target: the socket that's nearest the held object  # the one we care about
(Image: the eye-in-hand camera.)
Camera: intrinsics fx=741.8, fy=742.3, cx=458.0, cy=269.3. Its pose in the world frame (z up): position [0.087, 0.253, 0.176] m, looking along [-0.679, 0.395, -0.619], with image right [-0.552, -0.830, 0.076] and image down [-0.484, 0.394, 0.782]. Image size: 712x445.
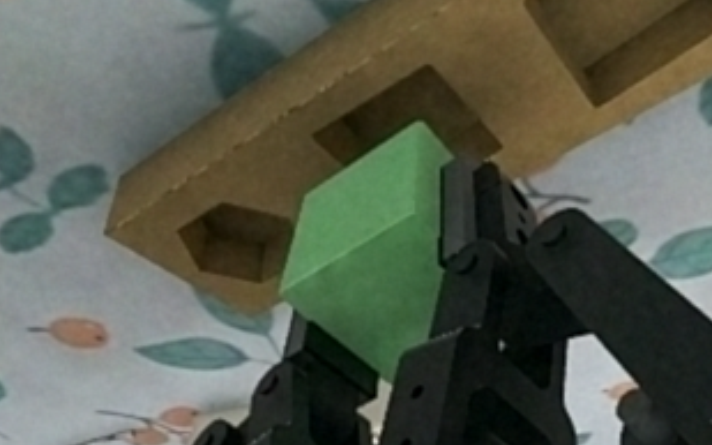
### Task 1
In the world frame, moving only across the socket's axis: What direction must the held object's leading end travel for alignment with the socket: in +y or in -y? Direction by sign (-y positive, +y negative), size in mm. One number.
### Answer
3

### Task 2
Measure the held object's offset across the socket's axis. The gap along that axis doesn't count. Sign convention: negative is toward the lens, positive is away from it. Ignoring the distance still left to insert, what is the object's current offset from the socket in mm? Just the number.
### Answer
2

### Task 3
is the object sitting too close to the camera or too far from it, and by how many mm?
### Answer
too far from the camera, 2 mm

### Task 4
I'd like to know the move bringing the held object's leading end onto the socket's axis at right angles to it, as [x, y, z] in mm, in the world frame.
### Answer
[0.8, -3.1, 0.0]

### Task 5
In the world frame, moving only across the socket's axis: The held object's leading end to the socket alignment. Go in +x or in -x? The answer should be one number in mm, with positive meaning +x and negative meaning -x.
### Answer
1

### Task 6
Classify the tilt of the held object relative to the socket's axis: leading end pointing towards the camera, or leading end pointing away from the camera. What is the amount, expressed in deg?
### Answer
away, 12 degrees

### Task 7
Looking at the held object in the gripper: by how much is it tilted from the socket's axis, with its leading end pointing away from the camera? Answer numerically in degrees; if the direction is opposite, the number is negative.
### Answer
12

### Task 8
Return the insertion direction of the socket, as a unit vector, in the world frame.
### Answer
[0.00, 0.00, -1.00]

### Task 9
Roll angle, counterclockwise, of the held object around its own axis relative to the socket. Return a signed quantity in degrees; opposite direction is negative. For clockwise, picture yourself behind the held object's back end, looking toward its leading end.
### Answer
2

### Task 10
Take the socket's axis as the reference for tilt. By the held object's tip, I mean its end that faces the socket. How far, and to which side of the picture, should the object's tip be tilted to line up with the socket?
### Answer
4° to the left

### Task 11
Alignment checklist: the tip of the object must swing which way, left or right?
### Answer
left

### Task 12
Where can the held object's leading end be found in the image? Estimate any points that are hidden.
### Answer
(407, 208)

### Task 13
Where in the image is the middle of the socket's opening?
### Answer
(412, 146)

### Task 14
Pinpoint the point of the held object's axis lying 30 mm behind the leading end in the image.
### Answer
(401, 286)

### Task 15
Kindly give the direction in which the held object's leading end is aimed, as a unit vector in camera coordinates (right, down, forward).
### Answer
[-0.01, -0.64, 0.77]

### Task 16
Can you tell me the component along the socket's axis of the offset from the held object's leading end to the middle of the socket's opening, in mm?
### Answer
21 mm

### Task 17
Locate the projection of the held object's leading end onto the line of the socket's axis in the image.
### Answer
(415, 201)

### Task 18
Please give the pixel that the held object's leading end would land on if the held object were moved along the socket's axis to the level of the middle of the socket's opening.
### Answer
(405, 152)
